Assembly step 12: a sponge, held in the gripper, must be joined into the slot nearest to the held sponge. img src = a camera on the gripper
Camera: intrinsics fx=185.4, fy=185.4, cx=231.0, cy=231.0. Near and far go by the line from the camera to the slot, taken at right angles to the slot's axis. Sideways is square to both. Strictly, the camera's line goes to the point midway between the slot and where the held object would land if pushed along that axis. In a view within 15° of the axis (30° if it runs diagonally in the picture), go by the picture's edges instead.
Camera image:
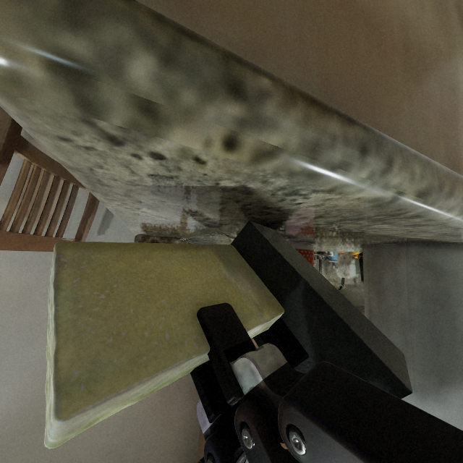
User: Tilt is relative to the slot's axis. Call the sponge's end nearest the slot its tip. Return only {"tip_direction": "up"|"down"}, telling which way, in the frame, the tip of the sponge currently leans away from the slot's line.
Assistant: {"tip_direction": "up"}
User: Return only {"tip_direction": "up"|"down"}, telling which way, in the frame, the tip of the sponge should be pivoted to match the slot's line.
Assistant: {"tip_direction": "down"}
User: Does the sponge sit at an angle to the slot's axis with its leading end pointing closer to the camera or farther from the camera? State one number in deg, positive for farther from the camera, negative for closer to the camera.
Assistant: -5
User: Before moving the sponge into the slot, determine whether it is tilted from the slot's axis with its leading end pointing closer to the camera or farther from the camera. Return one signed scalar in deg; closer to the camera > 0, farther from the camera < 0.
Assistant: +5
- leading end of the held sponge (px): [249, 282]
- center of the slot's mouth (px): [264, 319]
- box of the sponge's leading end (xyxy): [221, 244, 286, 328]
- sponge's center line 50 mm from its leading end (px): [198, 292]
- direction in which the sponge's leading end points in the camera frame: [0.69, 0.07, 0.72]
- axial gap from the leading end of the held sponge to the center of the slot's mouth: 14.5 mm
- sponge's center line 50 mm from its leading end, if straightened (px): [202, 286]
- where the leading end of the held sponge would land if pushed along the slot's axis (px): [258, 281]
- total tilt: 6°
